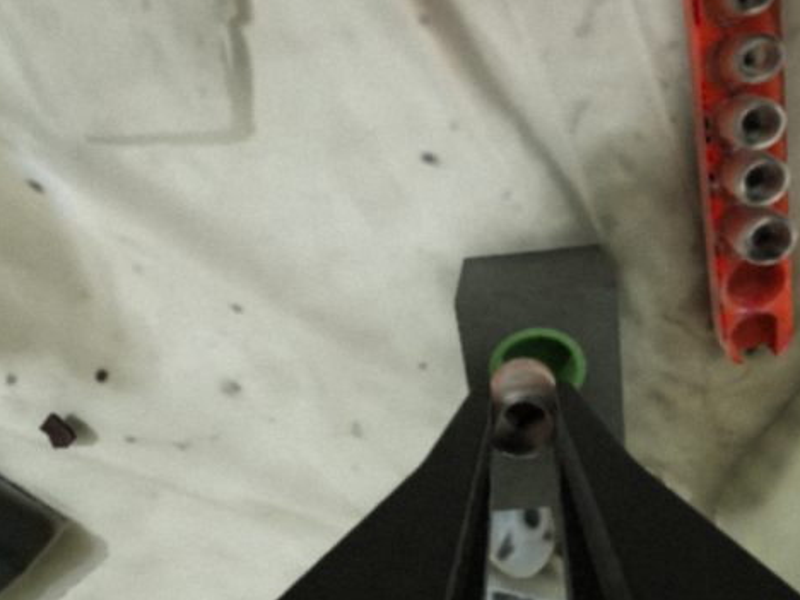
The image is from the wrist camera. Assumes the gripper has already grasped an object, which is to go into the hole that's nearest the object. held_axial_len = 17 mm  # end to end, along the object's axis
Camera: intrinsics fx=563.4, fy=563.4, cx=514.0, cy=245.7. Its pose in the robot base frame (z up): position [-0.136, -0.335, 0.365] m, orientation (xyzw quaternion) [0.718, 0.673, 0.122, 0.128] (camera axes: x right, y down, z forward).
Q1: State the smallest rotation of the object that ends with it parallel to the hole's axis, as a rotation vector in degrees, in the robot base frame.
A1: [1, 10, 0]
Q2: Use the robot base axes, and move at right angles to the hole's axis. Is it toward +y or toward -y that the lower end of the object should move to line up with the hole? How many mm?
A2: +y, 3.3 mm
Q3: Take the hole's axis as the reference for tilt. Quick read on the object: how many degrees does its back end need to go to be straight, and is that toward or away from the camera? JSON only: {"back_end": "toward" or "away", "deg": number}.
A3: {"back_end": "away", "deg": 10.3}
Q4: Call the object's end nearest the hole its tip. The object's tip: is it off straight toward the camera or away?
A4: Away, by 10.3°.
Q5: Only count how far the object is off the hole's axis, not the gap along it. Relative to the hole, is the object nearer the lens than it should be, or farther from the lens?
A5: Nearer
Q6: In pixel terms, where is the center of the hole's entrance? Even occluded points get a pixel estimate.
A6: [537, 369]
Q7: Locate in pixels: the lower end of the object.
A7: [523, 387]
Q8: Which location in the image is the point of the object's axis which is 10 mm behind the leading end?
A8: [524, 409]
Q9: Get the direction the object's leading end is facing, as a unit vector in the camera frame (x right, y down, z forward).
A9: [-0.01, -0.17, 0.98]
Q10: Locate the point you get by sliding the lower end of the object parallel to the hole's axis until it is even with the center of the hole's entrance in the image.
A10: [522, 361]
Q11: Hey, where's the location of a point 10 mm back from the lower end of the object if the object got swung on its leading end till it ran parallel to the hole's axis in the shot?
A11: [524, 417]
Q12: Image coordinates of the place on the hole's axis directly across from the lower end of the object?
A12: [539, 396]
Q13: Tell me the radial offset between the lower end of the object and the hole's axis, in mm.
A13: 4.1 mm
